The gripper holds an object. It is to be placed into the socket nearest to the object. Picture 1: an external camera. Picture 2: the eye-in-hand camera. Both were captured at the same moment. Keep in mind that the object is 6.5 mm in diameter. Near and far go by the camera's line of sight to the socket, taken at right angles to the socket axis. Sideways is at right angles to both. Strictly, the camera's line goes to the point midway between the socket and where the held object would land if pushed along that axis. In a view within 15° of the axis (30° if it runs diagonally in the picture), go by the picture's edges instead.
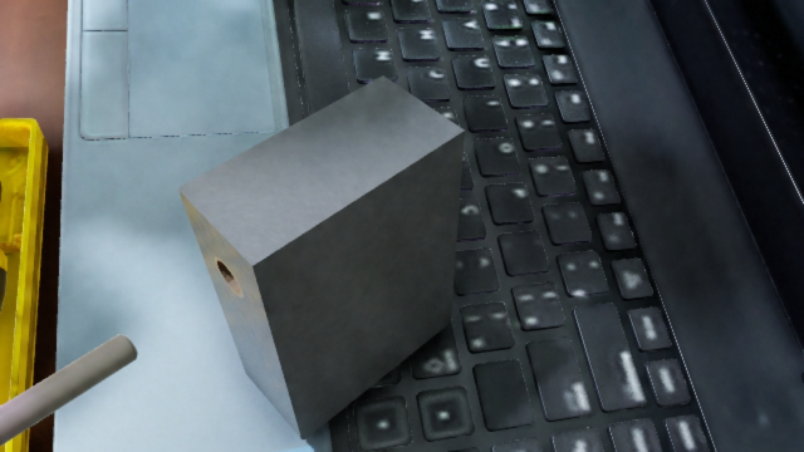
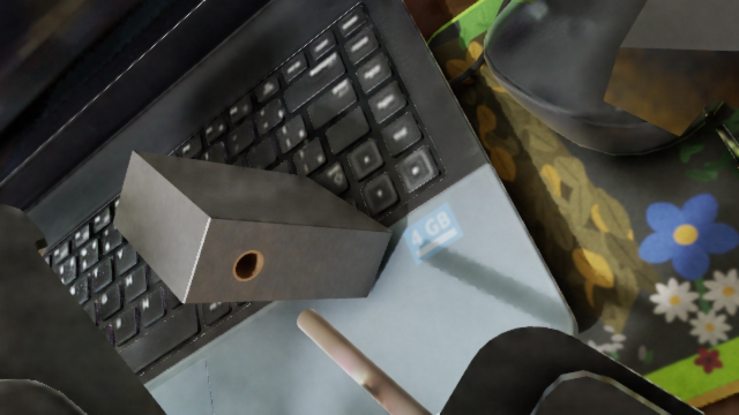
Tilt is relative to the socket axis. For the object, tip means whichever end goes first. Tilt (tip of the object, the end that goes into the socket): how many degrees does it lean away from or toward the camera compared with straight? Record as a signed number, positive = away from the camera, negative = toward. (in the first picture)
5°

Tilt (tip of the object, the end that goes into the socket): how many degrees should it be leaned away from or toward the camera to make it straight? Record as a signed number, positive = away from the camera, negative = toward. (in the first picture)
-5°

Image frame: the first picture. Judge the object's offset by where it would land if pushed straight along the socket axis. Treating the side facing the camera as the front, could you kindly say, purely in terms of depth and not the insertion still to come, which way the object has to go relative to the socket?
Toward the front

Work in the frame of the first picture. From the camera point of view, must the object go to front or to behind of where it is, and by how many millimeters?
To front, 8.7 mm

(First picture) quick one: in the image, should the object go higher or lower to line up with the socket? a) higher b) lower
a
